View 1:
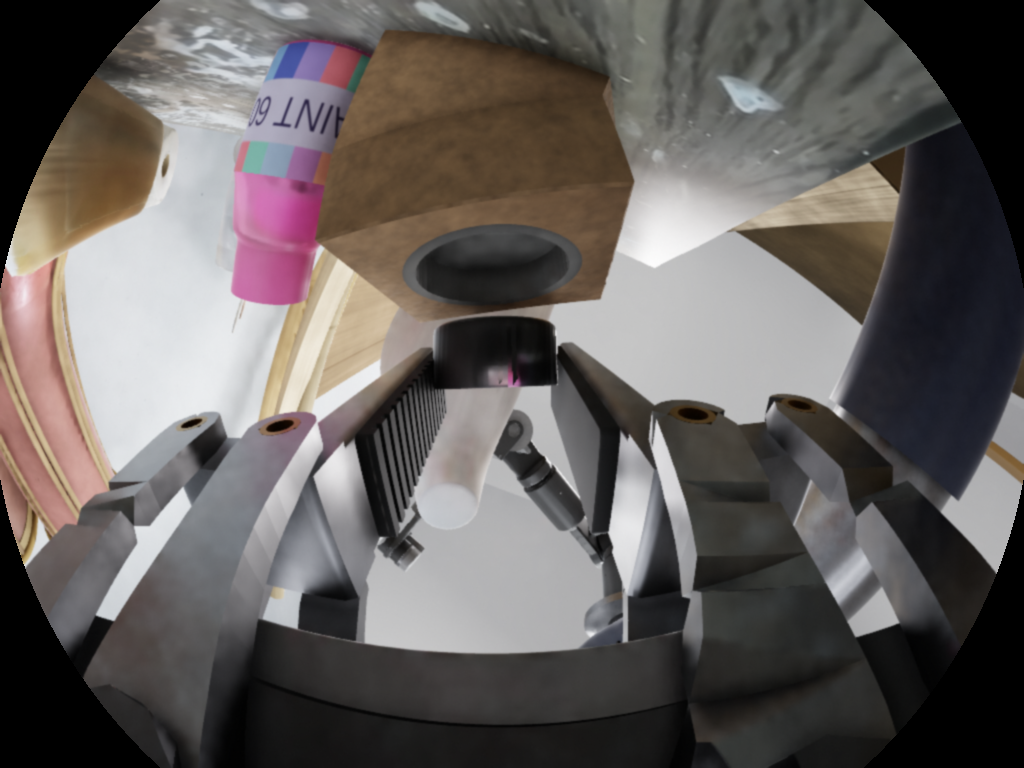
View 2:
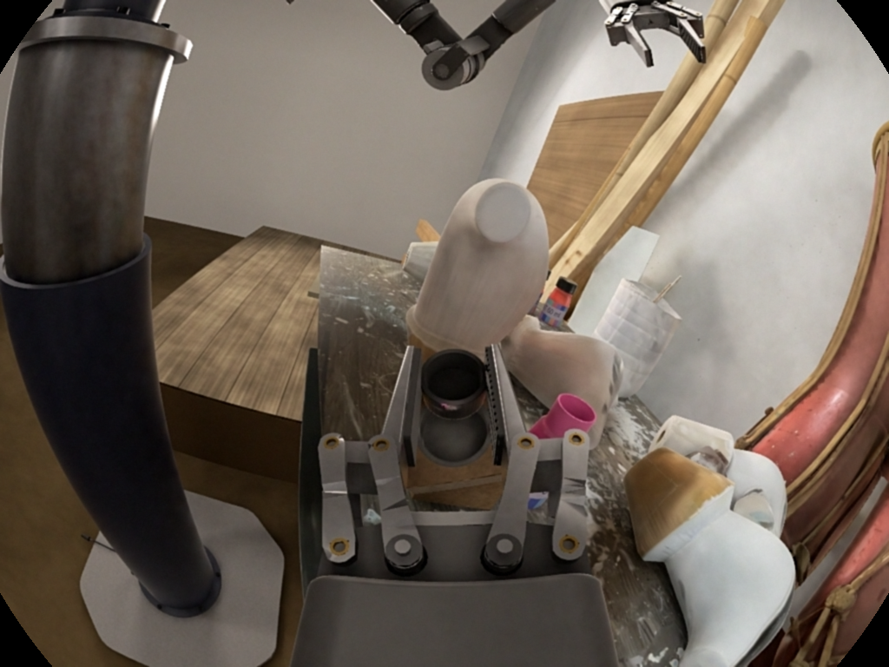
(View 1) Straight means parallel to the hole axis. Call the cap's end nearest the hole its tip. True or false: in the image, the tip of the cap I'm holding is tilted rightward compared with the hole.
True
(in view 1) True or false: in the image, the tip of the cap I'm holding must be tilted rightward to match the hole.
False
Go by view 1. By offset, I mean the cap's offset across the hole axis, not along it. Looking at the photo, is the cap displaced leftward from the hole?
Yes
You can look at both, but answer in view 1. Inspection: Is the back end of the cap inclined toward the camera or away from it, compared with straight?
The back end is inclined 8° away from the camera.
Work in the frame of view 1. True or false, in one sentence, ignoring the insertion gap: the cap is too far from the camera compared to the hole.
True, it is too far from the camera.
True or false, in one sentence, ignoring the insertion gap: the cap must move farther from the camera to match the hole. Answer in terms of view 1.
False, it must not move farther from the camera.
